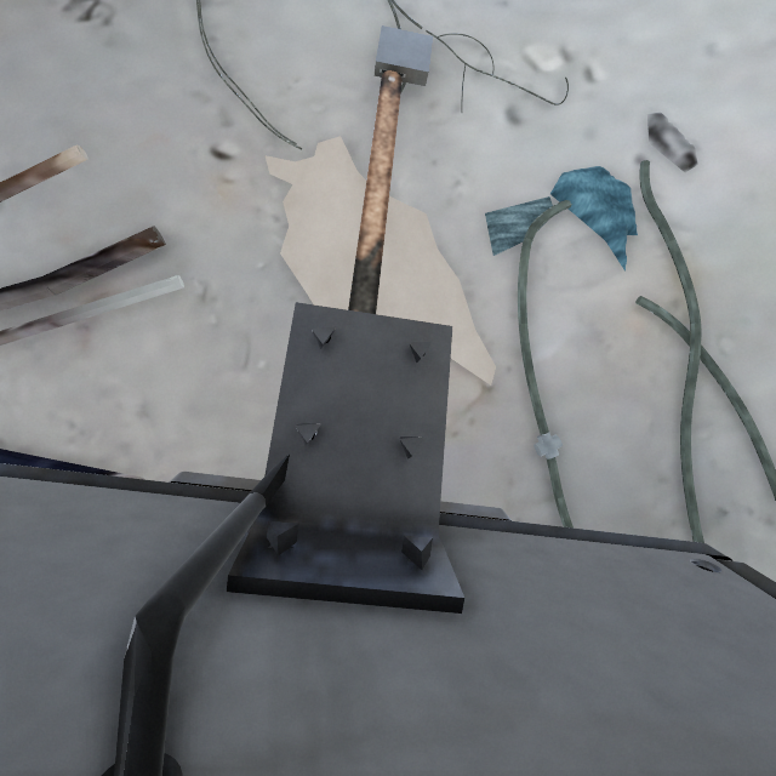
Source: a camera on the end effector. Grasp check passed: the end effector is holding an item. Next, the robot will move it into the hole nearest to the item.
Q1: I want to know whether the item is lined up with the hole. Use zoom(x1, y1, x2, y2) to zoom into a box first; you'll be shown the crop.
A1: zoom(320, 10, 450, 140)
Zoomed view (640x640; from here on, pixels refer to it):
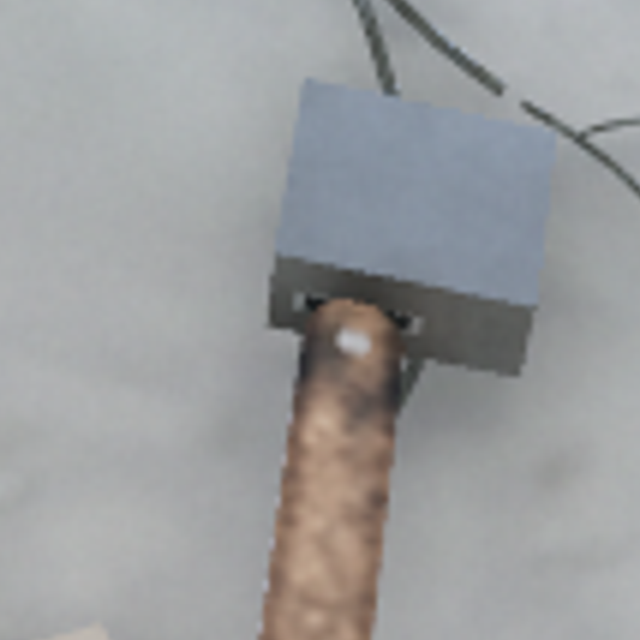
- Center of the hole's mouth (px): (357, 313)
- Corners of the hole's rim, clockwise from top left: (305, 295), (411, 317), (409, 330), (303, 308)
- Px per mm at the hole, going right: 8.5
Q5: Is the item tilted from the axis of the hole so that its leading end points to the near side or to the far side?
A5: Far side
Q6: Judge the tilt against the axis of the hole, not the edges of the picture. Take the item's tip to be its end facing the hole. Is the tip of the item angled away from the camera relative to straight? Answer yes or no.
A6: yes
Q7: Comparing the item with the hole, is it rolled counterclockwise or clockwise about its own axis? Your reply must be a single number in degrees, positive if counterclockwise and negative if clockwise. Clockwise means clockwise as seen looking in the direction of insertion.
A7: -2
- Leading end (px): (358, 307)
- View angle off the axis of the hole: 39°
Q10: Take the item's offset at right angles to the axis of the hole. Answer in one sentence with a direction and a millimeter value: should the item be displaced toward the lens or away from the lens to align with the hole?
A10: It should be displaced 1.7 mm away from the lens.
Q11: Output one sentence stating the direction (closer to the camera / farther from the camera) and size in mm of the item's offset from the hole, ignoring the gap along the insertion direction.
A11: The item is 1.7 mm closer to the camera.
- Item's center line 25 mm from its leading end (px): (340, 444)
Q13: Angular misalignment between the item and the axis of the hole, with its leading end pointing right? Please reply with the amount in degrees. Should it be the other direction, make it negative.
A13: -1
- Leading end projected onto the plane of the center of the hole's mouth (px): (359, 299)
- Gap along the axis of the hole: 1.3 mm
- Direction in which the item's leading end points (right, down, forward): [0.08, -0.90, 0.43]
